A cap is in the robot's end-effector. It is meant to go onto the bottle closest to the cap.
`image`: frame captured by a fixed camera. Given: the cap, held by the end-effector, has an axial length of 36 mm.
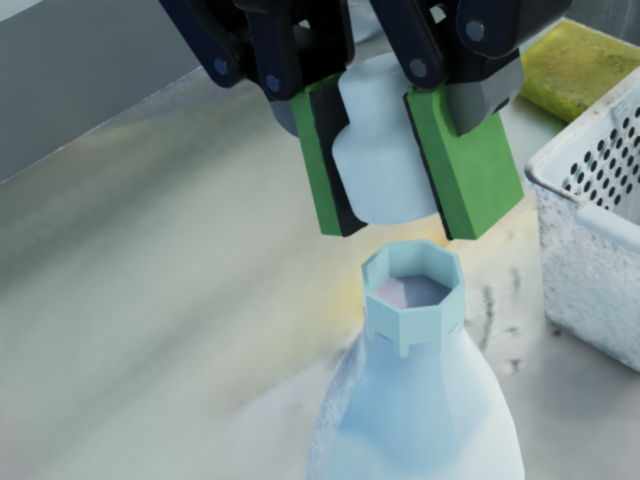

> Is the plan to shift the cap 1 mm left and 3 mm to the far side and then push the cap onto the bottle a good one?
No. That move goes the wrong way. Tilt the cap's back end 18 degrees right and 17 degrees to the near side, pivoting on its lower end. Move the cap 1 mm left and 3 mm to the near side. Then guide it straight on.
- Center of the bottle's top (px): (412, 274)
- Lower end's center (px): (418, 193)
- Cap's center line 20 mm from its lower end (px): (393, 124)
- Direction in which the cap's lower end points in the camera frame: [0.35, 0.85, 0.40]
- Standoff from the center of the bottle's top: 27 mm
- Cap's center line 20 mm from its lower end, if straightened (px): (418, 132)
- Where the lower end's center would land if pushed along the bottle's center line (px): (418, 265)
